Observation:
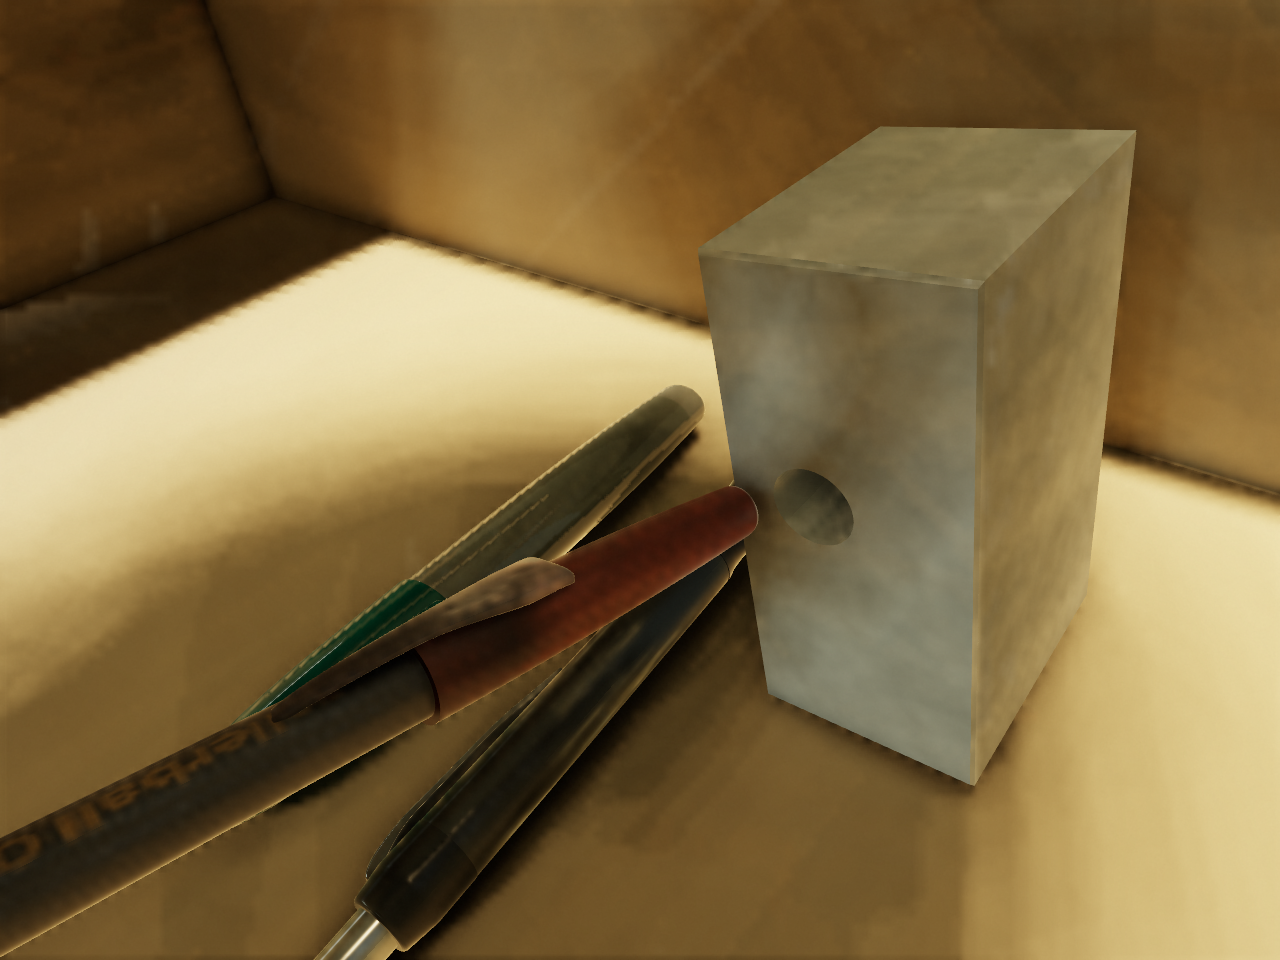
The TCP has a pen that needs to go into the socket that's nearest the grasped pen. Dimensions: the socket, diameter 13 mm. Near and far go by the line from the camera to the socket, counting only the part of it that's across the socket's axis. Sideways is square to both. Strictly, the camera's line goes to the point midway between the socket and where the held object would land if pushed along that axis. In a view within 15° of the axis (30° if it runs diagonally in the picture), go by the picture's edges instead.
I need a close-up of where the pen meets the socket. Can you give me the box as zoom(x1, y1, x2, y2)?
zoom(560, 390, 910, 740)
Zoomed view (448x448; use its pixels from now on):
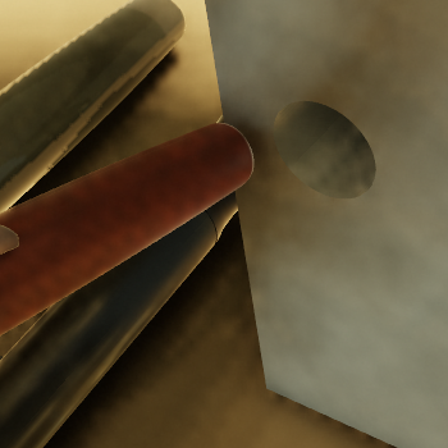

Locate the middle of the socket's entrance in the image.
(323, 150)

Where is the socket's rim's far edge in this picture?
(296, 176)

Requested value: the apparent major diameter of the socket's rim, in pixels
119 px

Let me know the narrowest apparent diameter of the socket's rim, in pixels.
77 px

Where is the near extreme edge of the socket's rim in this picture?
(352, 122)

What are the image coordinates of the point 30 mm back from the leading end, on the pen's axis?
(33, 255)

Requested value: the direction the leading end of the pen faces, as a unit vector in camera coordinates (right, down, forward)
[0.71, -0.32, 0.63]

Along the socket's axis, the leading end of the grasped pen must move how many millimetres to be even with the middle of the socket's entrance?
4 mm

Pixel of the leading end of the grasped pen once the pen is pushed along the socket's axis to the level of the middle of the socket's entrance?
(249, 134)

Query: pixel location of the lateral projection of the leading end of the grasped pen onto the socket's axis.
(304, 170)

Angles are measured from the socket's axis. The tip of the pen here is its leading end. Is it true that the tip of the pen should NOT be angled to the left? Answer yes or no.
no

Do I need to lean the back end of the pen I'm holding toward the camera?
No.

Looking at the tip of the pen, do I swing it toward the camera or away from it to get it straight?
Toward

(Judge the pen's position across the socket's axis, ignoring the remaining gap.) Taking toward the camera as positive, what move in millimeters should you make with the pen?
7 mm

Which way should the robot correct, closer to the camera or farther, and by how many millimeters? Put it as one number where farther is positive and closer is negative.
-7 mm

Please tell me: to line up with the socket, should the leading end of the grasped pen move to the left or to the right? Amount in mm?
Right, 7 mm

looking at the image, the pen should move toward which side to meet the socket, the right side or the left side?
the right side
